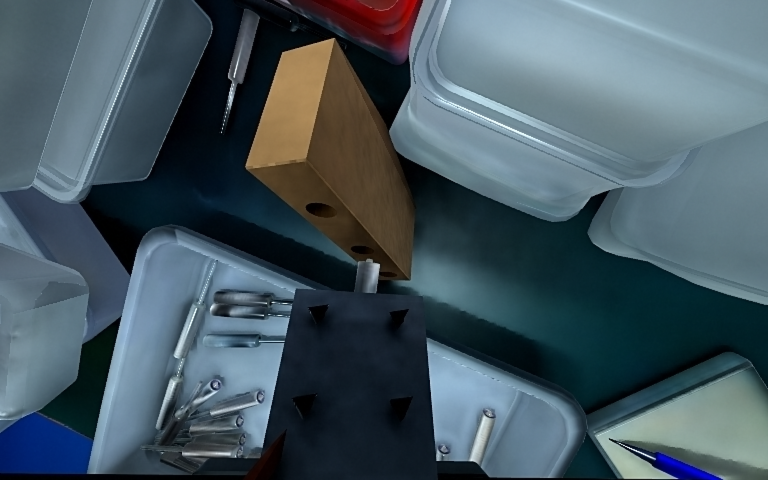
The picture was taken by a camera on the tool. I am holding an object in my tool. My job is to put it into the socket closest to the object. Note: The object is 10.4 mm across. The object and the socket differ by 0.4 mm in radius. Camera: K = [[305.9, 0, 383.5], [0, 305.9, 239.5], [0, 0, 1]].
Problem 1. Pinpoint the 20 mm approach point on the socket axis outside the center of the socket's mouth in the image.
[356, 291]
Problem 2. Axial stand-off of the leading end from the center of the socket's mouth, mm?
2.4 mm
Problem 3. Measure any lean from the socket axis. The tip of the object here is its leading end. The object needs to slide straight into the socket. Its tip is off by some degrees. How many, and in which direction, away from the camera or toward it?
15 degrees, toward the camera.
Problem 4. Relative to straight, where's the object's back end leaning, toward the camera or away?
It's leaning away from the camera.
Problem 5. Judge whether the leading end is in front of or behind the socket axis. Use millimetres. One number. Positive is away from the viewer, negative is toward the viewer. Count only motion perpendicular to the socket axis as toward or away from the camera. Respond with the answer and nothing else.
4.3
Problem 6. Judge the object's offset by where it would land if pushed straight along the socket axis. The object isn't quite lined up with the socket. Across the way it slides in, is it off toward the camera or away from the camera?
away
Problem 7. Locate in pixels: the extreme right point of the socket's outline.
[374, 251]
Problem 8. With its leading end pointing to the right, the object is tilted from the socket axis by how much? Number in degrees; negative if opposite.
1
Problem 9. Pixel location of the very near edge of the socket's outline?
[362, 245]
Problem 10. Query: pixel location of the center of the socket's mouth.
[362, 250]
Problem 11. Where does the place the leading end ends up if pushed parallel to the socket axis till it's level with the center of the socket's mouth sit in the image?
[370, 254]
